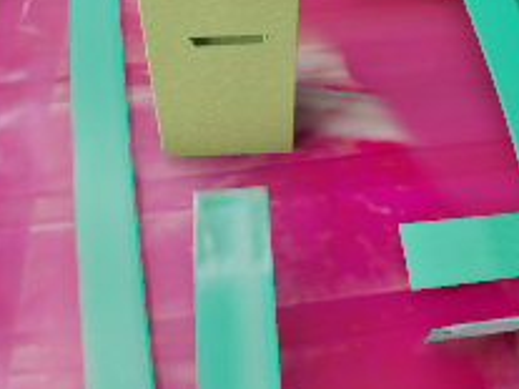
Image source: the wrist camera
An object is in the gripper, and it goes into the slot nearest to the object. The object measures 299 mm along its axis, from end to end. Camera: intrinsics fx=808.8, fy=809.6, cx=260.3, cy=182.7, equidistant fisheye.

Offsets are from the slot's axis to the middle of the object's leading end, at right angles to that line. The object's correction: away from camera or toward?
Toward the camera.

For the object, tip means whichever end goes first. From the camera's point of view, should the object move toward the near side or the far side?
Toward the near side.

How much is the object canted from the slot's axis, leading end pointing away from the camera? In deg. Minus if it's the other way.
-4

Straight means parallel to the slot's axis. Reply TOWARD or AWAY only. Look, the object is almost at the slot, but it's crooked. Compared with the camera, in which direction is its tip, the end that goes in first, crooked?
TOWARD

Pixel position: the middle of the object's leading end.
[229, 187]

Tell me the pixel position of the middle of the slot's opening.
[229, 40]

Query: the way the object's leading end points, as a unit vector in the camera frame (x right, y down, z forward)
[-0.05, -0.86, 0.51]

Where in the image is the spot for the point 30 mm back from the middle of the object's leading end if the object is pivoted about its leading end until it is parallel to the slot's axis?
[232, 318]

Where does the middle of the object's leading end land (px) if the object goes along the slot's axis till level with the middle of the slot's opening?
[228, 83]

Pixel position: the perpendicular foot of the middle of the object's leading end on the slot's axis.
[230, 146]
